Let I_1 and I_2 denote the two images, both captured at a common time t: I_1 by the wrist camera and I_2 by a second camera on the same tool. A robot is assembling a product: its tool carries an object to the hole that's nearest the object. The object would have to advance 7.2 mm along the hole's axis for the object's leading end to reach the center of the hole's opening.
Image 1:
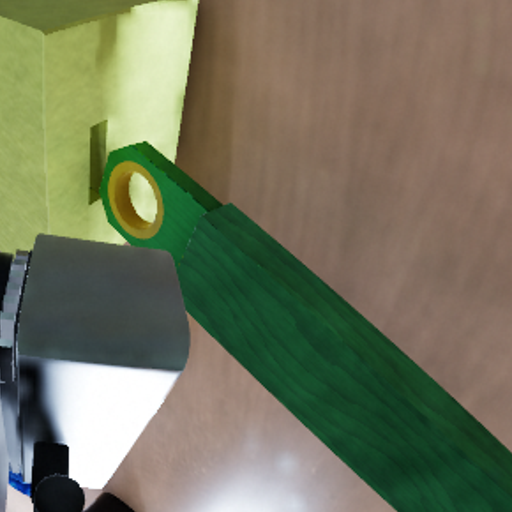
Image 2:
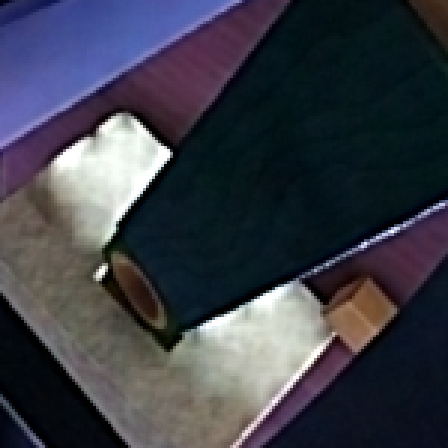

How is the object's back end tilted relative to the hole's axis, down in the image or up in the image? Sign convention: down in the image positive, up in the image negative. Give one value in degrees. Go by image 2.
10
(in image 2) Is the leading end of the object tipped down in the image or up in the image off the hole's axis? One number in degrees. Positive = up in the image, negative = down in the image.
10
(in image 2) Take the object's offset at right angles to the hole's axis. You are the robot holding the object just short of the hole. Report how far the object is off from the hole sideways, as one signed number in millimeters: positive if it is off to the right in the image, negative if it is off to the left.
-3.1 mm
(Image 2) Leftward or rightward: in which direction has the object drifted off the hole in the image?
Leftward
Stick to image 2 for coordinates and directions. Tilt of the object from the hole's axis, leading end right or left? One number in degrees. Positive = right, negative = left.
1
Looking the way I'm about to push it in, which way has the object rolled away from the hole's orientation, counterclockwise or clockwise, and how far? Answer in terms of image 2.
Clockwise, 8°.
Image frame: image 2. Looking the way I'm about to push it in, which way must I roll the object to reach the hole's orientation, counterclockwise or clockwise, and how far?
Counterclockwise, 8°.
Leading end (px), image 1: (111, 169)
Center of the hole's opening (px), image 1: (97, 164)
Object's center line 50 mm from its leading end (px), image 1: (236, 283)
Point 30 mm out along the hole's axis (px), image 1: (175, 209)
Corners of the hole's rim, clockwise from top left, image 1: (90, 126), (107, 118), (104, 196), (88, 205)
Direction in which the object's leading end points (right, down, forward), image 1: [-0.67, -0.62, 0.42]
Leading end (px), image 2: (134, 294)
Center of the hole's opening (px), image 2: (139, 306)
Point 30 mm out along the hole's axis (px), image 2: (171, 263)
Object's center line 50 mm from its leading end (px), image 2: (192, 249)
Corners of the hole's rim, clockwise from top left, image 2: (92, 275), (110, 260), (185, 337), (168, 353)
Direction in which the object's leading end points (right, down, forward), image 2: [-0.23, 0.34, 0.91]
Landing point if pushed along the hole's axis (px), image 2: (127, 303)
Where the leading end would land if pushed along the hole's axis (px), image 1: (93, 159)
